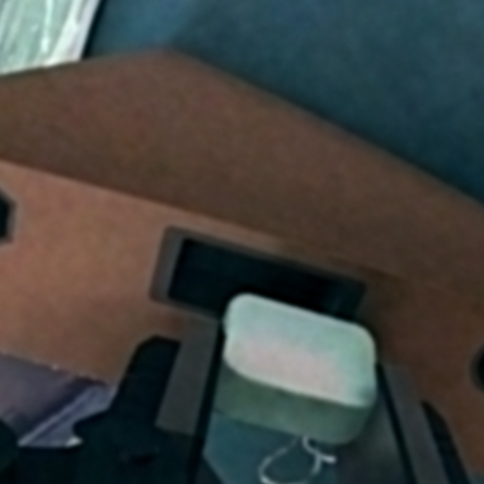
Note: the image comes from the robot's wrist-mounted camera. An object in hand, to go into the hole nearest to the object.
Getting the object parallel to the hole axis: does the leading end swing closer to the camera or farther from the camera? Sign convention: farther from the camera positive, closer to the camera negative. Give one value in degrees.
-1

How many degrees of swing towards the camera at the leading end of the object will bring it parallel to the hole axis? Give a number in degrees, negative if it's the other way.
1

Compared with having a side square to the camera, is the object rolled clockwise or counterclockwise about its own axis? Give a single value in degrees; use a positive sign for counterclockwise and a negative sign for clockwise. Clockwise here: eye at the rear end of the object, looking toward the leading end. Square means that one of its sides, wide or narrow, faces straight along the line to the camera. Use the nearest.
-14

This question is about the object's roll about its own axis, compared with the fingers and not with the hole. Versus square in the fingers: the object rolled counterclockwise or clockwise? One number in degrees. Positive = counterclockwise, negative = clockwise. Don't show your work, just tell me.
-1

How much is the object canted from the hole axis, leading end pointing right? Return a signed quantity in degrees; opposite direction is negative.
2

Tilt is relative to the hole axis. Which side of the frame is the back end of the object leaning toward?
Left

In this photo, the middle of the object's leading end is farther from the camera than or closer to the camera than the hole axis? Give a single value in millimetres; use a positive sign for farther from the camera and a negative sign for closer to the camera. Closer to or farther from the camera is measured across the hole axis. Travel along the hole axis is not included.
5.7

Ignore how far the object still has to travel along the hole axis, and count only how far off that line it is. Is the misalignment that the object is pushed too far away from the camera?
Yes
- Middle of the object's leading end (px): (296, 330)
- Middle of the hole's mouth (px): (255, 291)
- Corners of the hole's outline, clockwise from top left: (182, 235), (348, 284), (322, 342), (166, 298)
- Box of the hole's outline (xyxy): [166, 235, 348, 342]
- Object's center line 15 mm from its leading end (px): (292, 383)
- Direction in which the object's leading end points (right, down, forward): [0.07, -0.57, 0.82]
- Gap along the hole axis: 3.6 mm
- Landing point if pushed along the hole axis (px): (296, 319)
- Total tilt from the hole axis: 2 degrees
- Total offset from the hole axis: 9.8 mm
